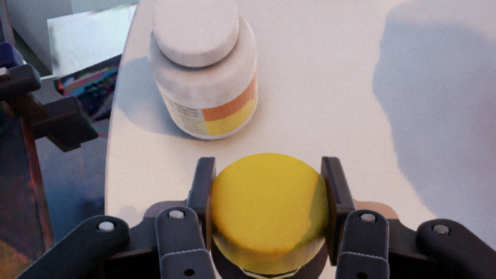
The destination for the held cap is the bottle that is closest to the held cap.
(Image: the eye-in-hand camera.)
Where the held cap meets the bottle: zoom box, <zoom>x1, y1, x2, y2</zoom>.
<zoom>190, 119, 350, 279</zoom>
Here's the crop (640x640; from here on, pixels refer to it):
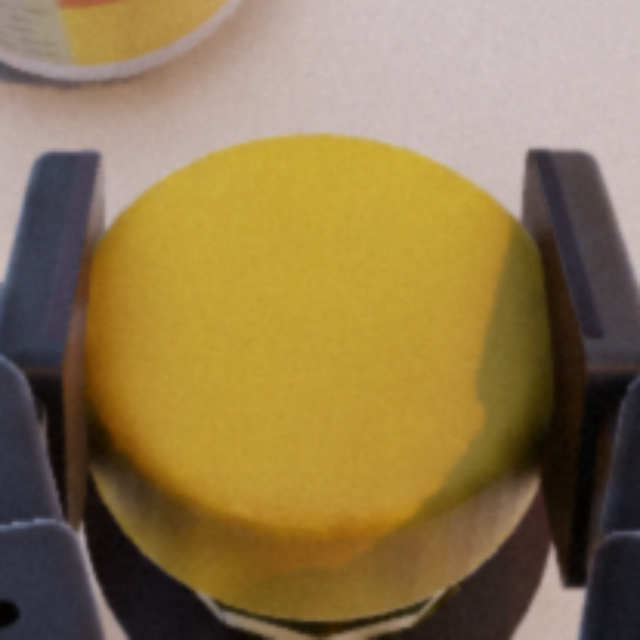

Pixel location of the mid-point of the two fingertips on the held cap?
x=311, y=238

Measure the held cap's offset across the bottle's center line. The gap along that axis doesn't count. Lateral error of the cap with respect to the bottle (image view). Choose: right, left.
Left

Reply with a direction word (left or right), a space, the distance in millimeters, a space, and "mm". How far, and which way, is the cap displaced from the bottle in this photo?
left 0.7 mm

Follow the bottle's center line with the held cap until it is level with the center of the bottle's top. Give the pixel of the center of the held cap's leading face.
x=313, y=434

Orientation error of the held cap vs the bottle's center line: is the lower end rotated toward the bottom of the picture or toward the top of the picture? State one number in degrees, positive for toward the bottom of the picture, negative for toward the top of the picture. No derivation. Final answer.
23

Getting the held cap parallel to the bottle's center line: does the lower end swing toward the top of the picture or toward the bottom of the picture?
Up

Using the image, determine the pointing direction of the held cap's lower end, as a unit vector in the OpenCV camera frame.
[0.00, 0.69, 0.72]

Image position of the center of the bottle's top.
x=320, y=437

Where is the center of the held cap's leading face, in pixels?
x=313, y=416

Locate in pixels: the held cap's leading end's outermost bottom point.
x=320, y=628

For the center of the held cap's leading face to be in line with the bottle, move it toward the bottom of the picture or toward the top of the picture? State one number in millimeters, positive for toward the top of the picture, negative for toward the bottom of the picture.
-0.4

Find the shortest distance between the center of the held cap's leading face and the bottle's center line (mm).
0.8 mm

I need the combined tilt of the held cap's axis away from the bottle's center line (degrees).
23°
